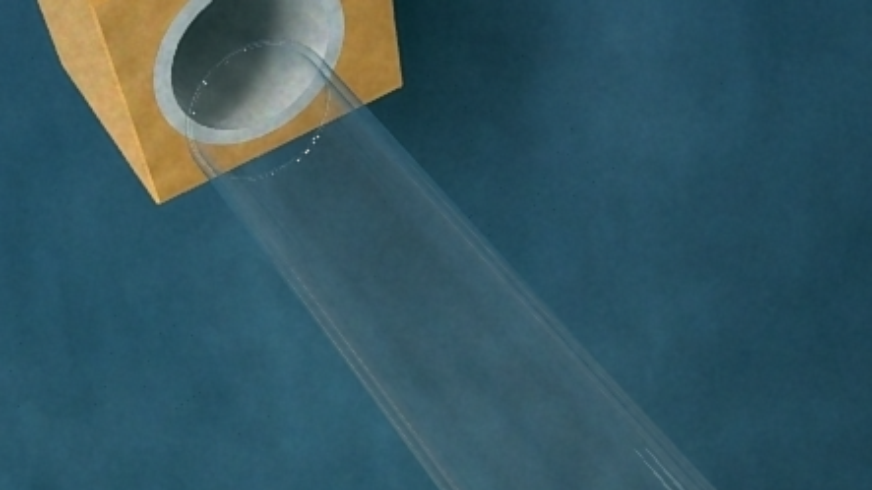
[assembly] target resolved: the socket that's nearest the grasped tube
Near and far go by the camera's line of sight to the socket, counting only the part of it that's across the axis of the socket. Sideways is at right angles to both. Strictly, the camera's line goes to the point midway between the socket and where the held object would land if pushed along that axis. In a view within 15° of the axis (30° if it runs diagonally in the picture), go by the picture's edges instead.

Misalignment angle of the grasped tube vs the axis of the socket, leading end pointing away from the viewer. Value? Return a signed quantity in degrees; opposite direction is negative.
6
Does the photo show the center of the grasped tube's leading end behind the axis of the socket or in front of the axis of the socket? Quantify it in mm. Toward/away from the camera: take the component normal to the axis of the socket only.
behind, 2.3 mm
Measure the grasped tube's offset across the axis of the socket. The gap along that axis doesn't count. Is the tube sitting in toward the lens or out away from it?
out
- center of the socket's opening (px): [251, 57]
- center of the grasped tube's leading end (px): [259, 111]
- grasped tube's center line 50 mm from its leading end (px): [473, 370]
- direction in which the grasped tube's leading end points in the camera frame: [-0.48, -0.64, 0.60]
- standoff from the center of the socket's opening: 5.5 mm
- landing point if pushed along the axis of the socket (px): [238, 85]
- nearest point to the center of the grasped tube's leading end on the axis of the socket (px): [272, 83]
